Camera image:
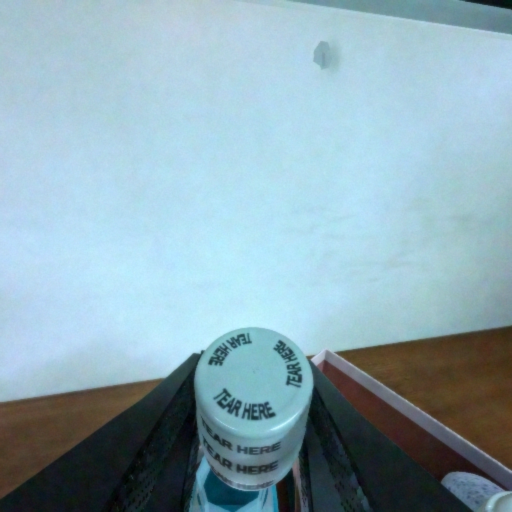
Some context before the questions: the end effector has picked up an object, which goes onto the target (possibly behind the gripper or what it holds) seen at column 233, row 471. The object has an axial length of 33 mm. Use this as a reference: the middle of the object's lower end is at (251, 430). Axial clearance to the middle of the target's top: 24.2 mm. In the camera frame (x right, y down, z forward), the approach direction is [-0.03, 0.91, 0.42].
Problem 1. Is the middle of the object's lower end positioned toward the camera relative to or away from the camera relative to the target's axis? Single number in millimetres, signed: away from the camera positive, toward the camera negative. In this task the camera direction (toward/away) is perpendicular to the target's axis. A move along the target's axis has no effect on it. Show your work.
Lower end at (251, 430), target at (233, 471)
Gap along the axis ≈ 24.2 mm
Pushed straight on, it lands at (249, 472)
Its miss has a component of 1.1 px toward the camera
Scale that way ≈ 3.16 px/mm
Offset = 1.1 / 3.16 = 0.3 mm
=> -0.3
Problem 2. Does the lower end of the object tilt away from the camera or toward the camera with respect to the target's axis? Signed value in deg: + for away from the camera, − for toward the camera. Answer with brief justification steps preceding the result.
If it were straight, the object would be seen about 32° from end-on
It's seen about 24° from end-on
Its back end leans 32 - 24 = 8° toward the camera, so its lower end points away from the camera
=> 8
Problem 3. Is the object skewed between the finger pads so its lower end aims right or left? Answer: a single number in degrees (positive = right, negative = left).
0
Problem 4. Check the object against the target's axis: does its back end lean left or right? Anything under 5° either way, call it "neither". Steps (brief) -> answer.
Lower end at (251, 430)
30 mm back along its center line: (254, 375)
If it were straight, that would be at (253, 362)
The difference has a component of 0.1 px left
At about 3.67 px/mm, that's 0.1 / 3.67 = 0.0 mm
Its back end leans asin(0.0 / 30) = 0° that way
=> neither
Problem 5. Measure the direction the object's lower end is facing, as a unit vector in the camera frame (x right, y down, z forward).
[-0.04, 0.84, 0.55]
